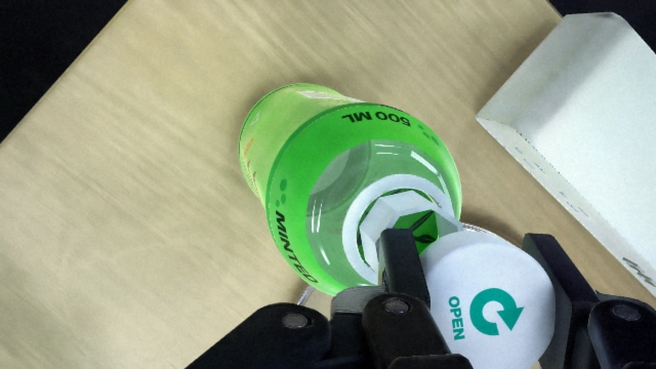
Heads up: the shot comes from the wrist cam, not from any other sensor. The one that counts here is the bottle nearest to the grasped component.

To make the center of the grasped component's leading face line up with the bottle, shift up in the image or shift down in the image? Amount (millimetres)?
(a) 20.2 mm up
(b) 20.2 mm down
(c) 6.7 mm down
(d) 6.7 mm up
d
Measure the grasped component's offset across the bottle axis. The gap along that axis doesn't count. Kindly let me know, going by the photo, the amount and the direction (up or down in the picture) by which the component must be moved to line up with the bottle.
Up, 6.7 mm
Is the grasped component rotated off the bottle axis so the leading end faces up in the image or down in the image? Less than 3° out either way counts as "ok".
down
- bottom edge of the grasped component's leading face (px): (468, 356)
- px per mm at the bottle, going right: 3.8
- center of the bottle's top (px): (422, 251)
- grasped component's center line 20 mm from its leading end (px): (487, 311)
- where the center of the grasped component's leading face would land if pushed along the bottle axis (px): (448, 275)
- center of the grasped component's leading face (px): (468, 293)
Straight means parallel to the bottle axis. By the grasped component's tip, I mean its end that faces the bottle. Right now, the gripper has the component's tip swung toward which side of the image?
Right
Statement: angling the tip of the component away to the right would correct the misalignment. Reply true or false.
false
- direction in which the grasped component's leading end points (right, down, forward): [0.01, -0.03, 1.00]
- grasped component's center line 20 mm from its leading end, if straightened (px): (505, 325)
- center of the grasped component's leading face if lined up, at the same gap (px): (440, 267)
